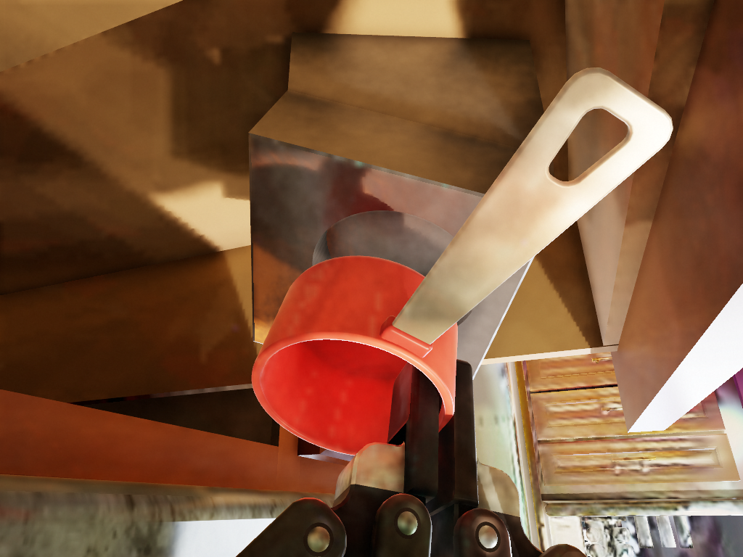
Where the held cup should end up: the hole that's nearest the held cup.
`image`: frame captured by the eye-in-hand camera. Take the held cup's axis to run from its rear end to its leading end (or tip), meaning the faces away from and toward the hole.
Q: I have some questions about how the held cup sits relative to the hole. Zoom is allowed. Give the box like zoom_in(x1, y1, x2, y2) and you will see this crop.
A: zoom_in(210, 120, 570, 480)
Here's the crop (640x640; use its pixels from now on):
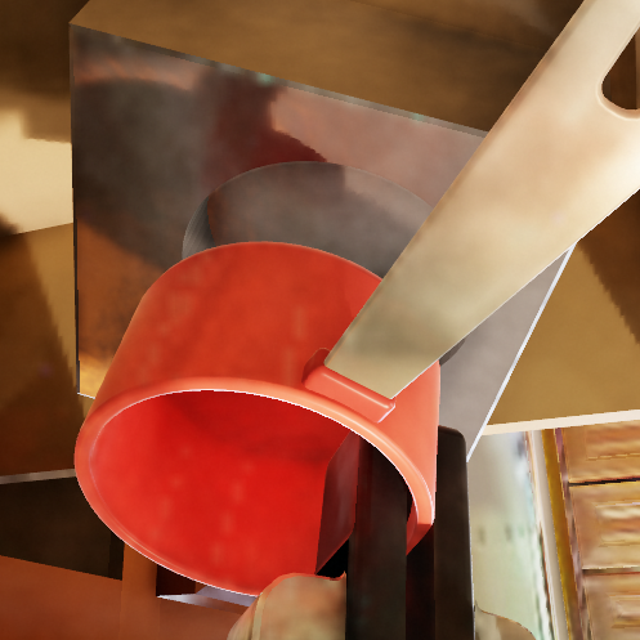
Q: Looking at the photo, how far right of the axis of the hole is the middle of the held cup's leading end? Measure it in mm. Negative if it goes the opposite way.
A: -3.2
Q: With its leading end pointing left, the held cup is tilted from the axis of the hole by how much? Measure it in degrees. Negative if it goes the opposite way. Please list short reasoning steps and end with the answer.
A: Leading end at (286, 351)
30 mm back along its center line: (250, 498)
If it were straight, that would be at (238, 497)
The difference has a component of 11.7 px right
At about 6.89 px/mm, that's 11.7 / 6.89 = 1.7 mm
Its rear end leans asin(1.7 / 30) = 3° that way, so its leading end points left
Final answer: 3
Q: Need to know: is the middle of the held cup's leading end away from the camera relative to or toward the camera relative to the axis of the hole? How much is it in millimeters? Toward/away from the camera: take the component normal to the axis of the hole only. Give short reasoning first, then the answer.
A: Leading end at (286, 351), hole at (325, 287)
Gap along the axis ≈ 22.6 mm
Pushed straight in, it lands at (314, 266)
Its miss has a component of 16.8 px toward the camera
Scale that way ≈ 3.88 px/mm
Offset = 16.8 / 3.88 = 4.3 mm
Final answer: Toward, 4.3 mm
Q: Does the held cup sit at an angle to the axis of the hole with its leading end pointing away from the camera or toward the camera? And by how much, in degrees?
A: Away, 1°
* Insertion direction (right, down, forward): [0.23, -0.65, 0.72]
